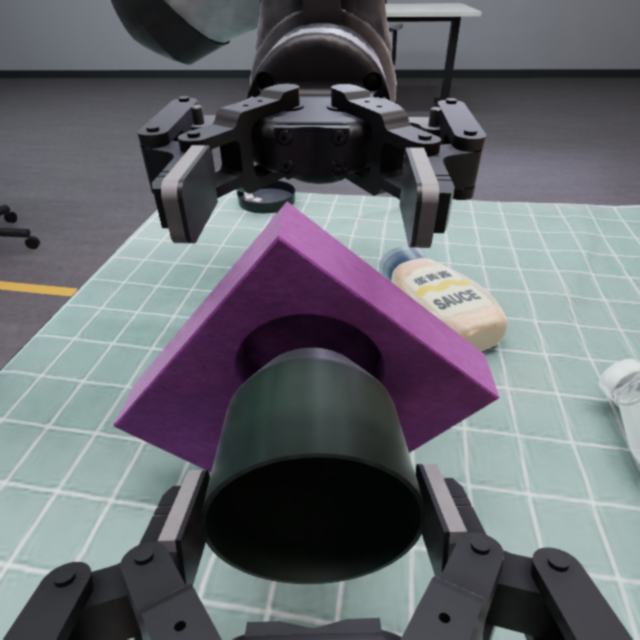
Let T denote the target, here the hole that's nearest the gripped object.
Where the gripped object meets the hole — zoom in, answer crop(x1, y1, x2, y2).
crop(120, 210, 470, 560)
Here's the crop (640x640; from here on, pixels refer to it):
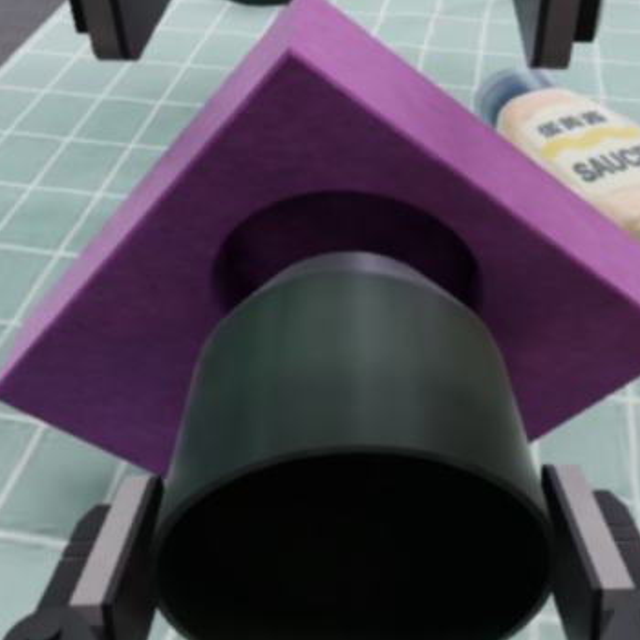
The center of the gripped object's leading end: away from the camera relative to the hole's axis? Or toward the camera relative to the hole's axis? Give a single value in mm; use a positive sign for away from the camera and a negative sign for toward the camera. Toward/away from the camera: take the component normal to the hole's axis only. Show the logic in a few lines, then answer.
Leading end at (348, 328), hole at (346, 299)
Gap along the axis ≈ 3.1 mm
Pushed straight in, it lands at (349, 319)
Its miss has a component of 19.6 px away from the camera
Scale that way ≈ 2.79 px/mm
Offset = 19.6 / 2.79 = 7.0 mm
Answer: 7.0
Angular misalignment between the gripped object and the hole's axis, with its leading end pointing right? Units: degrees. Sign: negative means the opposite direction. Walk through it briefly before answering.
Leading end at (348, 328)
50 mm back along its center line: (352, 496)
If it were straight, that would be at (333, 505)
The difference has a component of 18.1 px right
At about 4.87 px/mm, that's 18.1 / 4.87 = 3.7 mm
Its rear end leans asin(3.7 / 50) = 4° that way, so its leading end points left
Answer: -4
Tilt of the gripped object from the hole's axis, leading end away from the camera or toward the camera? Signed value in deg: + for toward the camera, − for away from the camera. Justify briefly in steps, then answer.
Leading end at (348, 328)
50 mm back along its center line: (352, 496)
If it were straight, that would be at (333, 505)
The difference has a component of 9.9 px toward the camera
At about 2.76 px/mm, that's 9.9 / 2.76 = 3.6 mm
Its rear end leans asin(3.6 / 50) = 4° that way, so its leading end points away from the camera
Answer: -4
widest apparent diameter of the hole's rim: 275 px
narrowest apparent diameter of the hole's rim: 197 px
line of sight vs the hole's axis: 45°
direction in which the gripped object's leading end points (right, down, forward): [-0.03, -0.56, 0.83]
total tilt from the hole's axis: 6°
